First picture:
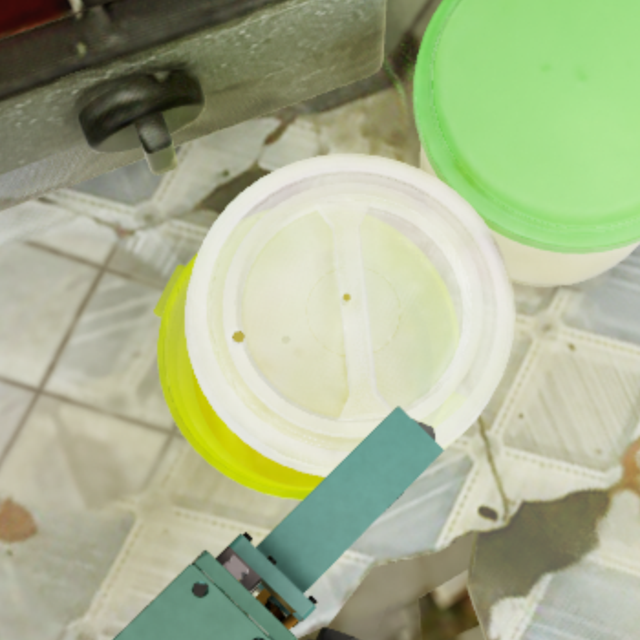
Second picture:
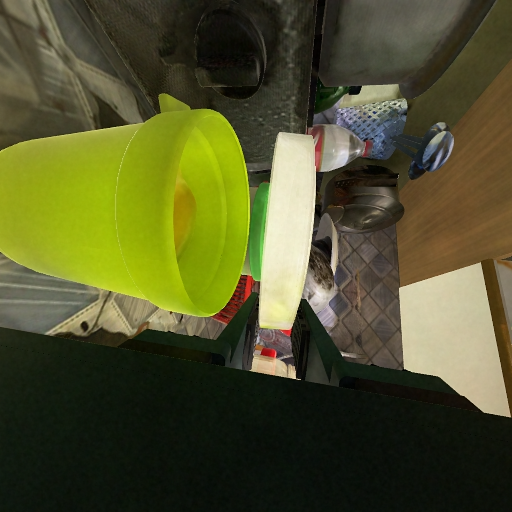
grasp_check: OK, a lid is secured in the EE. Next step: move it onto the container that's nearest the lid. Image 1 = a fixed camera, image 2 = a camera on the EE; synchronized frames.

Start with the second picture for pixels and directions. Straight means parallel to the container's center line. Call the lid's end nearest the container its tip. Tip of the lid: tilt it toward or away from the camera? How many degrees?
Away, 6.0°
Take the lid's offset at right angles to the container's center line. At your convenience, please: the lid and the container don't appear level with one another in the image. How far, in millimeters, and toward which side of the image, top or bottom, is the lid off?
Toward the bottom, 6.5 mm
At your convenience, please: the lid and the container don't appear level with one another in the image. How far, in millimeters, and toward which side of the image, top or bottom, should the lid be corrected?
Toward the top, 6.5 mm
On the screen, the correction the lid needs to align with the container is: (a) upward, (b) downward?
(a) upward
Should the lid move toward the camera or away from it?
toward
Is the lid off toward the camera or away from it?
away
